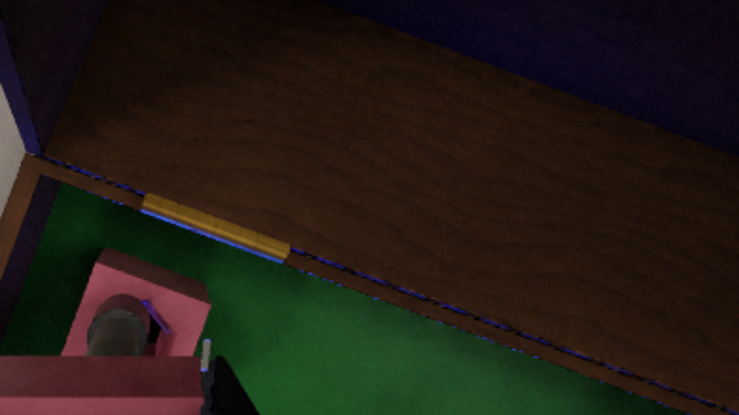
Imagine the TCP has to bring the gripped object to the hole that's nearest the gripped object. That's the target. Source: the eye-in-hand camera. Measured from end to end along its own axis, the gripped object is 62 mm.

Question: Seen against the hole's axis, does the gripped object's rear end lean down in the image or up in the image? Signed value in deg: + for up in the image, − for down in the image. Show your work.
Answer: Leading end at (122, 321)
50 mm back along its center line: (95, 408)
If it were straight, that would be at (99, 400)
The difference has a component of 8.1 px down in the image
At about 7.16 px/mm, that's 8.1 / 7.16 = 1.1 mm
Its rear end leans asin(1.1 / 50) = 1° that way, so its leading end points up in the image
Answer: -1
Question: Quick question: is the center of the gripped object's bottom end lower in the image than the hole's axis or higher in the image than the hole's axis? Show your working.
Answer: Leading end at (122, 321), hole at (132, 342)
Gap along the axis ≈ 2.0 mm
Pushed straight in, it lands at (123, 319)
Its miss has a component of 23.1 px up in the image
Scale that way ≈ 4.82 px/mm
Offset = 23.1 / 4.82 = 4.8 mm
Answer: higher
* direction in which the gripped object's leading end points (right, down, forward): [-0.01, 0.00, 1.00]
